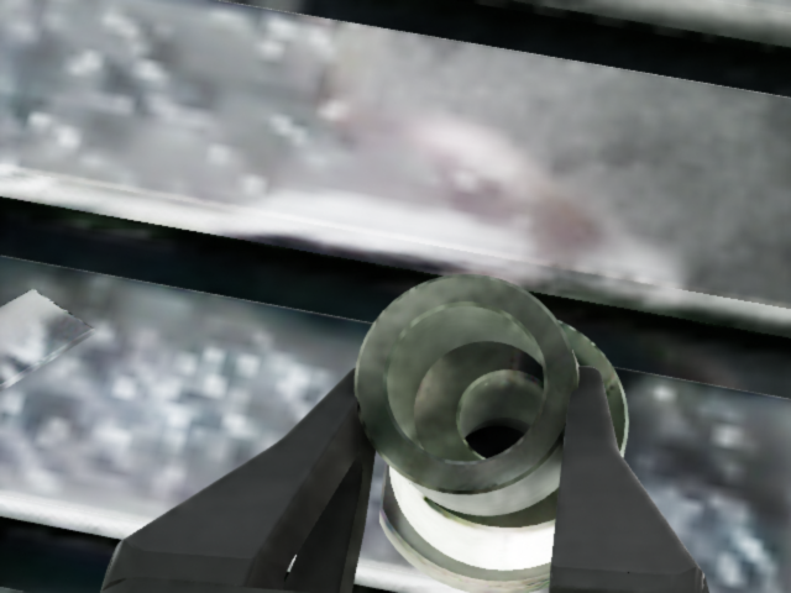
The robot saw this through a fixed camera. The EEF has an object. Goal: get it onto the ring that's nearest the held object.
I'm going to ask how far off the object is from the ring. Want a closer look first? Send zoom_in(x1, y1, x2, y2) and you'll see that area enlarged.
zoom_in(310, 153, 750, 593)
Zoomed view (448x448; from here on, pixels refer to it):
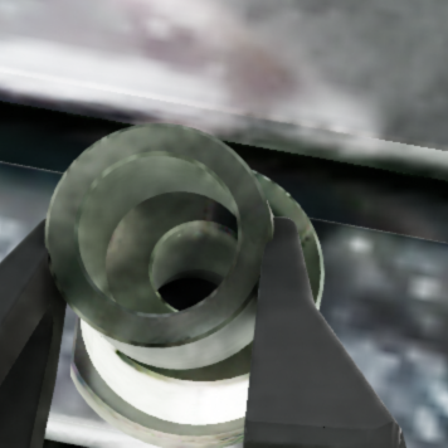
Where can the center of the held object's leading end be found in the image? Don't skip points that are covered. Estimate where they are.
(179, 264)
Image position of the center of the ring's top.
(201, 269)
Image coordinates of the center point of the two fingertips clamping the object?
(169, 247)
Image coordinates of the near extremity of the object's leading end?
(174, 370)
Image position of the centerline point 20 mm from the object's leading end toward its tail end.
(166, 246)
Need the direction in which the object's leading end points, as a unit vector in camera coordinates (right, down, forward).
[0.14, 0.19, 0.97]
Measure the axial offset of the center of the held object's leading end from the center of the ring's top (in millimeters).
6.9 mm
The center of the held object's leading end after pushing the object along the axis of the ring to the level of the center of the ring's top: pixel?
(178, 280)
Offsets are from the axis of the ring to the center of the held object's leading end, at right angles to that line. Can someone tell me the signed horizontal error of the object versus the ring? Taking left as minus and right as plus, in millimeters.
-3.6 mm
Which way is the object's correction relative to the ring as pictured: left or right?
Right
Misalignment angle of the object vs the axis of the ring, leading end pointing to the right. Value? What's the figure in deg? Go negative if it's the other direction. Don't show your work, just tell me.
6
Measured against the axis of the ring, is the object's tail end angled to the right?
no
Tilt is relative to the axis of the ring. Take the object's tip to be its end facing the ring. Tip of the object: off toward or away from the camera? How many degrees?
Away, 15°
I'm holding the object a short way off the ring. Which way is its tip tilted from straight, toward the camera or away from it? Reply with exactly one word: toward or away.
away
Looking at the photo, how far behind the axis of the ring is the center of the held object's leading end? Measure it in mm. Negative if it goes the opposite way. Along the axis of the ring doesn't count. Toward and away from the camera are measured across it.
-2.3
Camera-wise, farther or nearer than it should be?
Nearer
